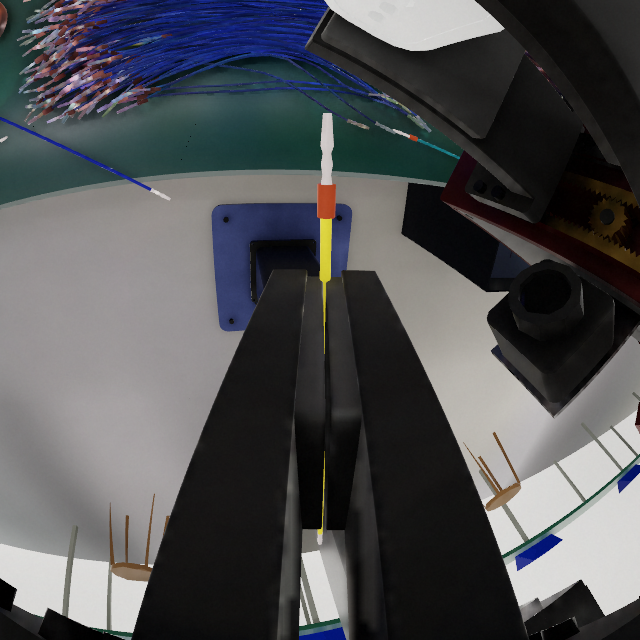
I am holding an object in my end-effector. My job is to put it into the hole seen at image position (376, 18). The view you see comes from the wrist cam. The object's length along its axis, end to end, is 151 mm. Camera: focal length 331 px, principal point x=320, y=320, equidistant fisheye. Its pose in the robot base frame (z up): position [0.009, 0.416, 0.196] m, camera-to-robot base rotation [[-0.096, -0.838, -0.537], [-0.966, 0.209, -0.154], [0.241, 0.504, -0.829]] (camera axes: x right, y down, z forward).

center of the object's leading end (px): x=327, y=113
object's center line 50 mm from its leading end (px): x=323, y=368
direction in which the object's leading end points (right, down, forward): [0.01, -0.86, -0.51]
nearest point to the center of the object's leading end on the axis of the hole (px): x=327, y=103
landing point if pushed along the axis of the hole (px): x=370, y=35

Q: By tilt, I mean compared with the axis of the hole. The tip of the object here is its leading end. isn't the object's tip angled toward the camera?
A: yes

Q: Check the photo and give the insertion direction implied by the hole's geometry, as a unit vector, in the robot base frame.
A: [0.85, -0.53, 0.00]

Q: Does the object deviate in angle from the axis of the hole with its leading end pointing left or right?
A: left

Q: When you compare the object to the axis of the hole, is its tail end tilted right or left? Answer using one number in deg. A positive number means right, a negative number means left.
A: 25

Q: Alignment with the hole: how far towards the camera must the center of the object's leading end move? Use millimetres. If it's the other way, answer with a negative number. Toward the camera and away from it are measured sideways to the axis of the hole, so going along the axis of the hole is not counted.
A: 6.9

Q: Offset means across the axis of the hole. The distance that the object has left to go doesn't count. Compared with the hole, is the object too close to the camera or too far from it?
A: Too far

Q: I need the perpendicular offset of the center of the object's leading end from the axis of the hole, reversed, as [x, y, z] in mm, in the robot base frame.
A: [1.1, 1.7, 6.6]
